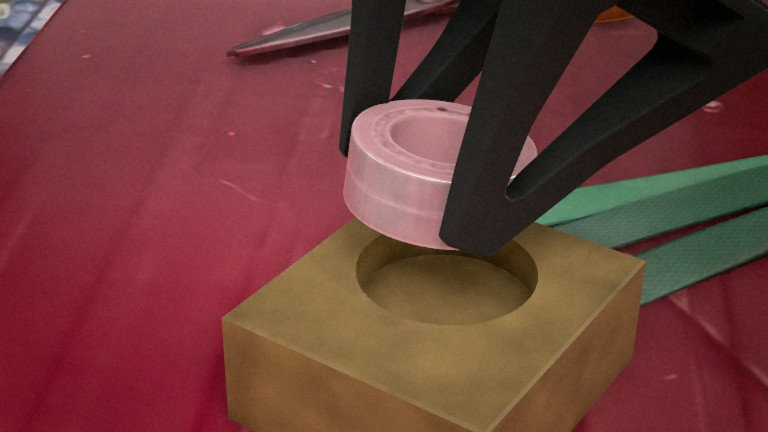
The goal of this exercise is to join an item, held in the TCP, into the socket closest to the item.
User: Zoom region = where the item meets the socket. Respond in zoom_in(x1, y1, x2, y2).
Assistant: zoom_in(260, 22, 670, 432)
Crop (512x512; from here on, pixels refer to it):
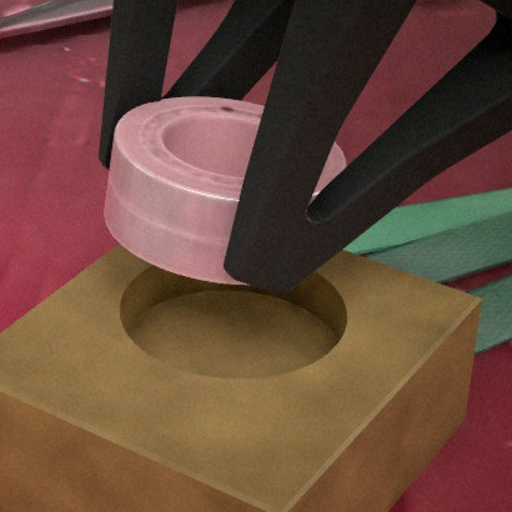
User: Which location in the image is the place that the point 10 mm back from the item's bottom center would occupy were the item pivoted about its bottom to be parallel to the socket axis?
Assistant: [218, 178]
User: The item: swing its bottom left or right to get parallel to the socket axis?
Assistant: right
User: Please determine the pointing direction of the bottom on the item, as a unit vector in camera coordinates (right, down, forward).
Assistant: [-0.13, 0.87, 0.48]
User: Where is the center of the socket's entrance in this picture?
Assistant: [233, 309]
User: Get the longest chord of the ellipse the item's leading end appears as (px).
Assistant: 228 px
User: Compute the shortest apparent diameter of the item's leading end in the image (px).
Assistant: 106 px
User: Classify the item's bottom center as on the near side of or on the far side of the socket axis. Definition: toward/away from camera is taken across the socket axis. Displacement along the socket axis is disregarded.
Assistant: far side
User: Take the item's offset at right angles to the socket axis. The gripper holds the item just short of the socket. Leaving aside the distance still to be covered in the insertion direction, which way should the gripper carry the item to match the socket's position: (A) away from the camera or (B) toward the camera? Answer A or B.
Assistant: B
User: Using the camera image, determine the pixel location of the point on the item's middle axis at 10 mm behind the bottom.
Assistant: [225, 177]
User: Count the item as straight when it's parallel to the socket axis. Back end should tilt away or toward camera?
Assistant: toward
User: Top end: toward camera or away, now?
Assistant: away
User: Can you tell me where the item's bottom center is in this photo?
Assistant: [217, 226]
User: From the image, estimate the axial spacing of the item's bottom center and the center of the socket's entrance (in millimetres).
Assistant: 17.3 mm
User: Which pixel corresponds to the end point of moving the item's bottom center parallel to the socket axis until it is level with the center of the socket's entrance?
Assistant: [214, 305]
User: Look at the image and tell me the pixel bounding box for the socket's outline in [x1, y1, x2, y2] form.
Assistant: [120, 249, 347, 378]
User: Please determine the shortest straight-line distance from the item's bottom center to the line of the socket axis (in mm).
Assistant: 3.8 mm
